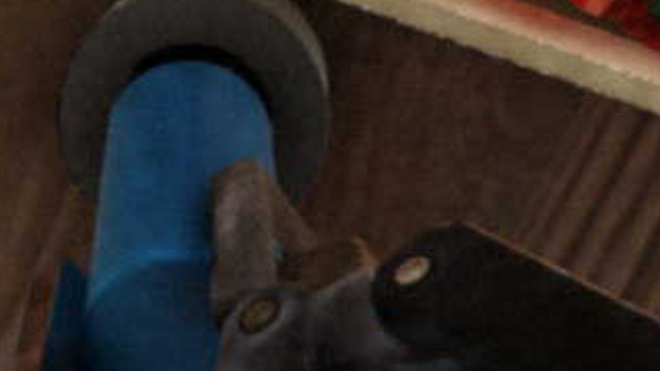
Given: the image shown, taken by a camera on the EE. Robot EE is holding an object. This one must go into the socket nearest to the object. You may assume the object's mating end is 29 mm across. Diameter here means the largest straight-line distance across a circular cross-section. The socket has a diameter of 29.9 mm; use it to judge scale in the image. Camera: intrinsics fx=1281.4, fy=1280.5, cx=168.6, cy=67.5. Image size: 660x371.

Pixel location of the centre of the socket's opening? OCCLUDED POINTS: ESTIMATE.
x=191, y=123
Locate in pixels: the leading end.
x=189, y=131
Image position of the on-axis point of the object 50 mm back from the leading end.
x=188, y=301
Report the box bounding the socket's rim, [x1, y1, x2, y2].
[110, 43, 273, 201]
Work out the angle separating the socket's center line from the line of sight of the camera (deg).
15 degrees
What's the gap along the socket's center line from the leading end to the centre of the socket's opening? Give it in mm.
Unclear when looking along the axis: about 0 to 15 mm. A side view would settle it.
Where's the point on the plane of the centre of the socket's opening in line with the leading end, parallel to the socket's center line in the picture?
x=191, y=125
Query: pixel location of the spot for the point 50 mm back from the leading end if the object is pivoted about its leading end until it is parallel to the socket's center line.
x=158, y=219
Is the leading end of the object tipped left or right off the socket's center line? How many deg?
Left, 5 degrees
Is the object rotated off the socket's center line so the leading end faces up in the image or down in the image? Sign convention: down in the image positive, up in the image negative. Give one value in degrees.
-15
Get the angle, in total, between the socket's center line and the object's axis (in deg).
16 degrees
